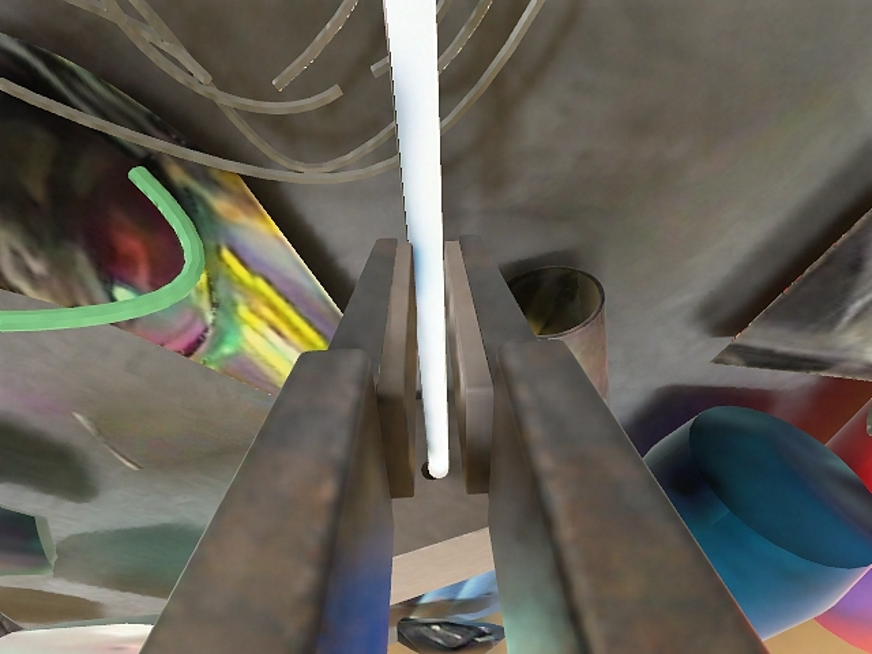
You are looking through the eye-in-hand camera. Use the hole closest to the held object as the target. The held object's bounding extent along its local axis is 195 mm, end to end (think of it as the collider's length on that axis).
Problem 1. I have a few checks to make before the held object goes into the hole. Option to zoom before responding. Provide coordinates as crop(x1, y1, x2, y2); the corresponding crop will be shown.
crop(360, 400, 500, 540)
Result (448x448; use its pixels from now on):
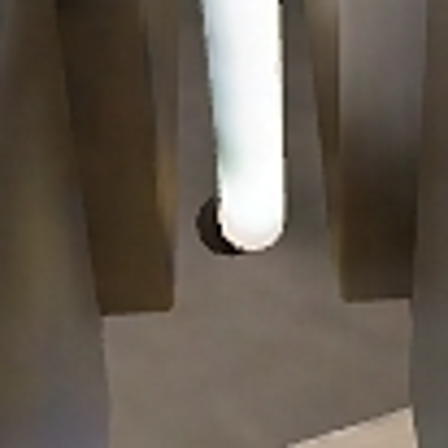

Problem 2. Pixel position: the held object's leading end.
(252, 221)

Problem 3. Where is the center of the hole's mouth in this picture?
(230, 223)

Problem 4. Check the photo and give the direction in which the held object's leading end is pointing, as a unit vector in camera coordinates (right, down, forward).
[0.04, 0.73, 0.68]

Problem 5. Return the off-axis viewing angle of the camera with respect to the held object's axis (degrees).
27.8 degrees

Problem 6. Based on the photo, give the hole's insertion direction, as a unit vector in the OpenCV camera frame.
[0.01, 0.75, 0.66]

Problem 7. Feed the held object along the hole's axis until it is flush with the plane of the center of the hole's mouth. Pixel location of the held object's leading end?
(252, 226)

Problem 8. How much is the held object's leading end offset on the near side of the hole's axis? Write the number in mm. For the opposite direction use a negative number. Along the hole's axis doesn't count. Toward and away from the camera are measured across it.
+1

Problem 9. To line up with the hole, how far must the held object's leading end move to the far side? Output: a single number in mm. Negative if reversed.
+1

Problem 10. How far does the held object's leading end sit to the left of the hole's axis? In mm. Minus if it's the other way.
-3

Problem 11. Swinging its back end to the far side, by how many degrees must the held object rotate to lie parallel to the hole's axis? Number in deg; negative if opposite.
+1.9

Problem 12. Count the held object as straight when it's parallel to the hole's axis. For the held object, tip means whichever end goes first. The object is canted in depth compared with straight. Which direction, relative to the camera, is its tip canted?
Away from the camera
